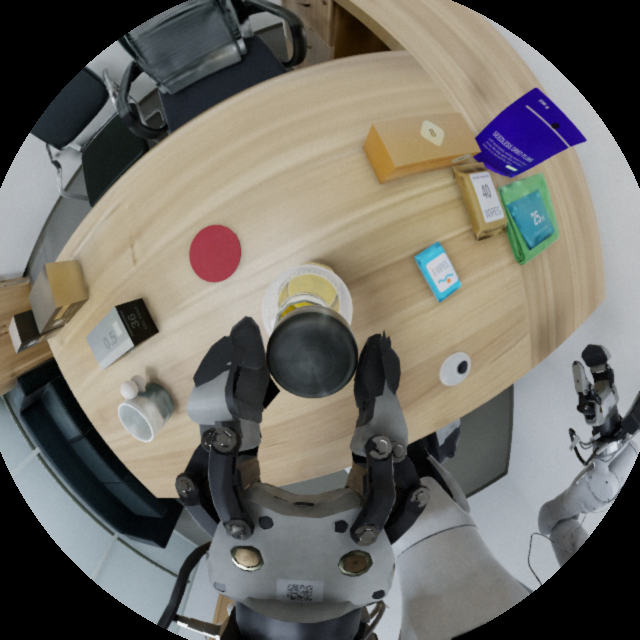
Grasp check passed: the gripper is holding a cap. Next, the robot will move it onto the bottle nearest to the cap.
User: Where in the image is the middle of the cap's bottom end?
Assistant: (313, 345)
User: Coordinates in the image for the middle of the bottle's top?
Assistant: (304, 330)
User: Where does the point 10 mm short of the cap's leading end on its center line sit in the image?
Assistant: (312, 353)
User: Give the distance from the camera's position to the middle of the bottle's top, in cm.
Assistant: 13.6 cm
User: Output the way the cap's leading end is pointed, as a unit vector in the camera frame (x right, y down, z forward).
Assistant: [0.01, -0.26, 0.97]
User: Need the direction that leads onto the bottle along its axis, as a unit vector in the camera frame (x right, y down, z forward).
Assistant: [0.00, -0.25, 0.97]
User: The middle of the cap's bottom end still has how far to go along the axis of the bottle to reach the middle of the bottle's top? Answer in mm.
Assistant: 18 mm
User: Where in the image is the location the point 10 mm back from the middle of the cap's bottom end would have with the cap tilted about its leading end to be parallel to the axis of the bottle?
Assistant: (312, 353)
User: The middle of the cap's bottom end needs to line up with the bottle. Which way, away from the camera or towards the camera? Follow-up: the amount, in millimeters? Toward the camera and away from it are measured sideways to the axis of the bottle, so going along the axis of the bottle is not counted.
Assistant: 1 mm towards
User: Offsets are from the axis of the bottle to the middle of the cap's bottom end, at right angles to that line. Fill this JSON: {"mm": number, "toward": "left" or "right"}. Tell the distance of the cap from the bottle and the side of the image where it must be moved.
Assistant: {"mm": 6, "toward": "left"}
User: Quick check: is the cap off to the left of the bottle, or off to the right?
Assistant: It's off to the right.
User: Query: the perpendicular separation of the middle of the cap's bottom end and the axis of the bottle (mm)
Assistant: 6
